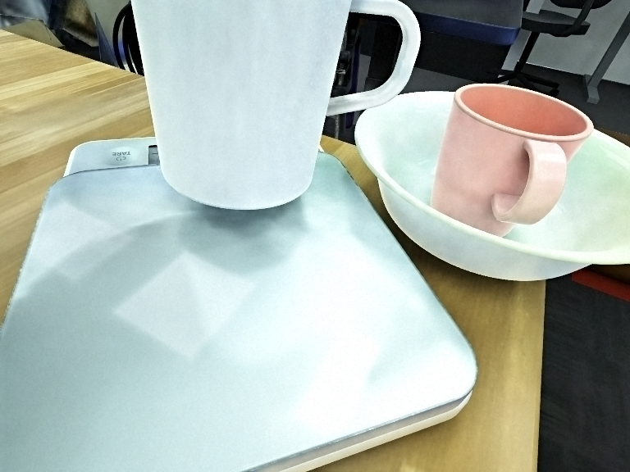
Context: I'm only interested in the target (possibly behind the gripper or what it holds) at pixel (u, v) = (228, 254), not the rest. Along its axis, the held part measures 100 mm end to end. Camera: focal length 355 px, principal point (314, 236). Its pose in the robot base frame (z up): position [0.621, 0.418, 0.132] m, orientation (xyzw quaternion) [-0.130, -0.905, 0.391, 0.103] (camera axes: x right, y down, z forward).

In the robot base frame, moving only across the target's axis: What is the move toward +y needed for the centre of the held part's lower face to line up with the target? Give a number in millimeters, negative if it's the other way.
36.8

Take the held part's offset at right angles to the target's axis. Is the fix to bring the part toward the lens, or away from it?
Toward the lens, 37.9 mm.

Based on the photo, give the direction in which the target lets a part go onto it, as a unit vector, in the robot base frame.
[0.00, 0.00, -1.00]

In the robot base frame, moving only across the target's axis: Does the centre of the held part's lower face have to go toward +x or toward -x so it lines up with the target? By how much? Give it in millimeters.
11.9 mm +x

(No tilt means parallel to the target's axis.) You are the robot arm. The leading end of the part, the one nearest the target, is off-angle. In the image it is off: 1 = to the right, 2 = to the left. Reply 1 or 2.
2

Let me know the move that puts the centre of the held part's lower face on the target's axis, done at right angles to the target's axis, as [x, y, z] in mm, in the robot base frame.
[11.9, 36.8, 0.0]

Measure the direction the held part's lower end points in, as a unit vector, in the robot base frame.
[0.09, 0.04, -1.00]

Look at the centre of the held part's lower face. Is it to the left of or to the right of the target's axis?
right

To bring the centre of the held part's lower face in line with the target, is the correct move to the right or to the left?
left

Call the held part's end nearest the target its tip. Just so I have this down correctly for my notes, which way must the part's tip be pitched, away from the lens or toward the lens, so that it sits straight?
Away

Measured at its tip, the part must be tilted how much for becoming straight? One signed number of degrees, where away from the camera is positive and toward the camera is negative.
+3°

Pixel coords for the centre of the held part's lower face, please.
(240, 169)

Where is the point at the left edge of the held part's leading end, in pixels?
(162, 167)

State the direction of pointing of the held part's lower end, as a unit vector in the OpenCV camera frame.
[-0.15, 0.77, 0.62]

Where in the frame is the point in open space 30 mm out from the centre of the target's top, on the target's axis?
(221, 194)

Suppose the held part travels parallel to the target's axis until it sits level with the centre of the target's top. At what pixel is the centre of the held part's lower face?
(241, 197)

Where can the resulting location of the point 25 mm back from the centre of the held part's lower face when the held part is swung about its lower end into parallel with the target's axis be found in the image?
(236, 116)
